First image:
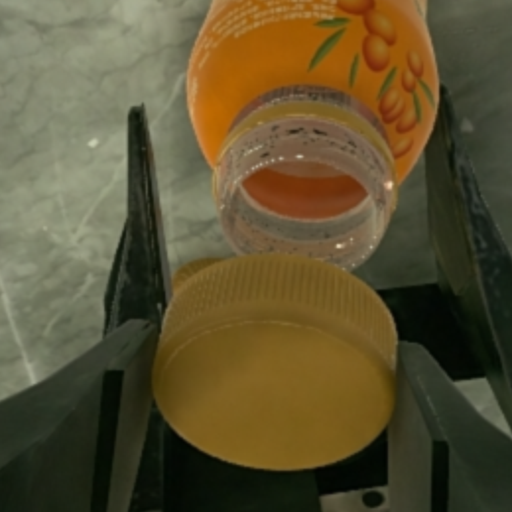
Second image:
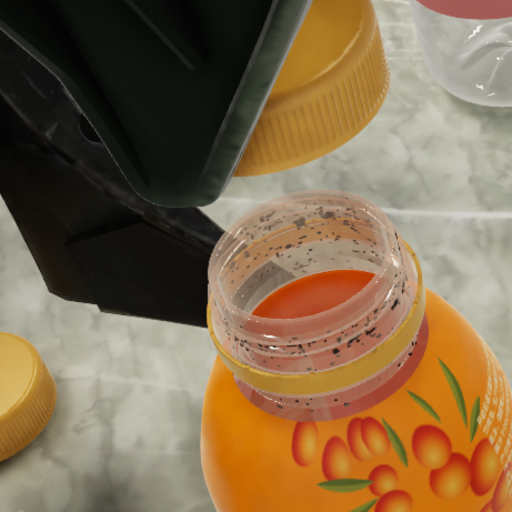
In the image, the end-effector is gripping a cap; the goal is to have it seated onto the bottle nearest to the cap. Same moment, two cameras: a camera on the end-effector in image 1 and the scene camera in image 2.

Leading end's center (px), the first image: [280, 340]
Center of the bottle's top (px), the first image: [302, 222]
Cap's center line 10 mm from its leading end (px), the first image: [274, 386]
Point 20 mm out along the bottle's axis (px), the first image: [296, 290]
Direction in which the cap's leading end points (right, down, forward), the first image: [0.04, -0.59, 0.81]
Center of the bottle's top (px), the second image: [300, 253]
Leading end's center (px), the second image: [268, 95]
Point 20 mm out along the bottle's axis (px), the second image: [273, 169]
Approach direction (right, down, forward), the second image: [0.20, 0.72, 0.67]
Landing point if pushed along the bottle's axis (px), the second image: [314, 245]
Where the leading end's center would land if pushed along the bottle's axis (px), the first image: [292, 214]

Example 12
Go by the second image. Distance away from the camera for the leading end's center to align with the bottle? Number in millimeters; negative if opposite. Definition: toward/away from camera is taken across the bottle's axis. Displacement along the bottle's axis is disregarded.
-0.8

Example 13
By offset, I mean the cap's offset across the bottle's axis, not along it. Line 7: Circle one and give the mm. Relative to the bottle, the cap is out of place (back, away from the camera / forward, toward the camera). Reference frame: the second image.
Back, away from the camera, 0.8 mm

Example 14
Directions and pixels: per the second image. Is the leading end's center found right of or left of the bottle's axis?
Right

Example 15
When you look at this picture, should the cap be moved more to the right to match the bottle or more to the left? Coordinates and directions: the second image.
left

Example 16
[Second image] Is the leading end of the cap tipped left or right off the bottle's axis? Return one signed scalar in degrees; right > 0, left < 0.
-1

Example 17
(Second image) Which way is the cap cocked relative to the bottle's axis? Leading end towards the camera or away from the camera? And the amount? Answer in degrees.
0°
